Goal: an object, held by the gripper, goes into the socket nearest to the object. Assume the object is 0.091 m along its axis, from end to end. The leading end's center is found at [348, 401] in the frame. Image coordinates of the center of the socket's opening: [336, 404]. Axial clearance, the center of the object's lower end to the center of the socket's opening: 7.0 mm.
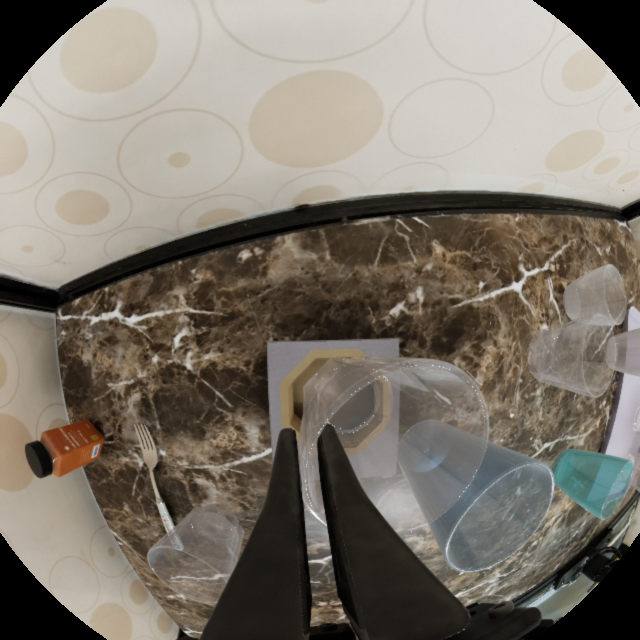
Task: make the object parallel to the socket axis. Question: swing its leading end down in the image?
yes
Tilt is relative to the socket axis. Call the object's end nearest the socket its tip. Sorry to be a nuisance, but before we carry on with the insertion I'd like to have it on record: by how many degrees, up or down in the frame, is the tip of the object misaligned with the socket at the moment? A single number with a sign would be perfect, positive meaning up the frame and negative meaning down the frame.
+4.5°
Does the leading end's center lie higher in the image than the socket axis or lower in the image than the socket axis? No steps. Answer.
higher
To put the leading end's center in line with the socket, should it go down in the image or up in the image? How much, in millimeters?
down, 3.6 mm
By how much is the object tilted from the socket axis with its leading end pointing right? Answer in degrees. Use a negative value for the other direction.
-9.0
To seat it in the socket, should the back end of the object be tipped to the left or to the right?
left
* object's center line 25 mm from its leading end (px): [358, 413]
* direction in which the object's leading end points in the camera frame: [-0.16, 0.01, 0.99]
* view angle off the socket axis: 13.8°
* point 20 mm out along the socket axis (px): [338, 411]
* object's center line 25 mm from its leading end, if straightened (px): [352, 410]
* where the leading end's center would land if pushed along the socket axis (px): [347, 399]
